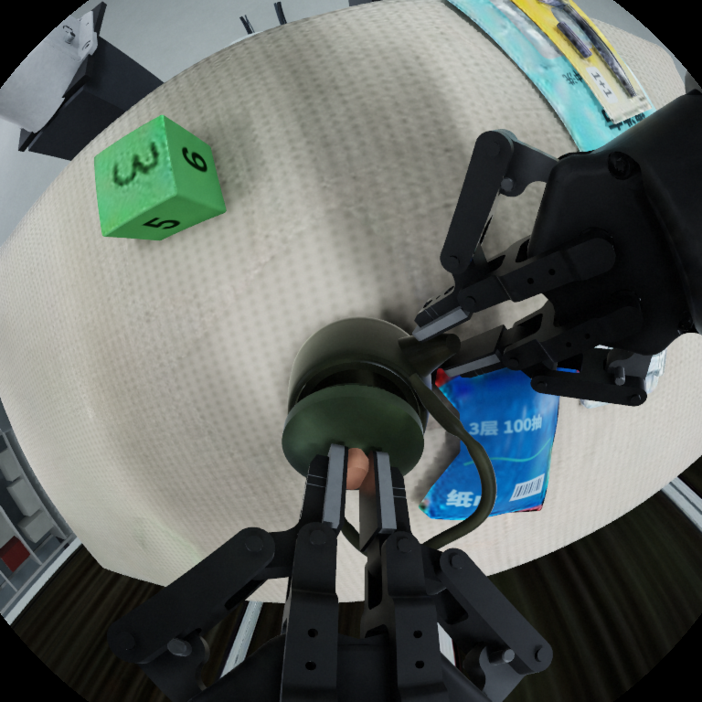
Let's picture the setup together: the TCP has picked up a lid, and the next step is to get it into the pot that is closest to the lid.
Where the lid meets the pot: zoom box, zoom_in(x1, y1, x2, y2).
zoom_in(230, 260, 490, 520)
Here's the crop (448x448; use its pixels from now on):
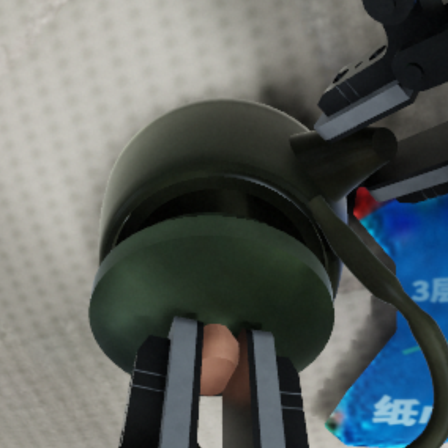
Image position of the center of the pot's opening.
(217, 282)
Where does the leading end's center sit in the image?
(212, 290)
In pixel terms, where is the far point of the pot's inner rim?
(206, 369)
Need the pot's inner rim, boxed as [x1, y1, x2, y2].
[109, 176, 328, 369]
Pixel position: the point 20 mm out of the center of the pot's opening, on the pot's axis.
(213, 316)
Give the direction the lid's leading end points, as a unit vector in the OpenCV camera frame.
[0.02, -0.50, 0.86]
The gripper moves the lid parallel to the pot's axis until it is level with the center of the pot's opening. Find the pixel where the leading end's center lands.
(214, 270)
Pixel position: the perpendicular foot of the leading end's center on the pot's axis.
(215, 303)
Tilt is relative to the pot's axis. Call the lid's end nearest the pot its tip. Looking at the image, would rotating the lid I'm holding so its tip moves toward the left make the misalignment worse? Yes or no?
Yes
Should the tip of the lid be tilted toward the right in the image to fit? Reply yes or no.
yes
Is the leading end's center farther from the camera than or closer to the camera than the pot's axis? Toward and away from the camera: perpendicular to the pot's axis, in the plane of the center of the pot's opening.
Closer
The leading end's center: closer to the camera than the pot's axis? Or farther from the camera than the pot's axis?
Closer
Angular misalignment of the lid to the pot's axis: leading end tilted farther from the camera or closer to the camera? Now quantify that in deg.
Closer, 16 deg
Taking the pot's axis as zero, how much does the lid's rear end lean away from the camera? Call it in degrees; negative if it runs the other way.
+16
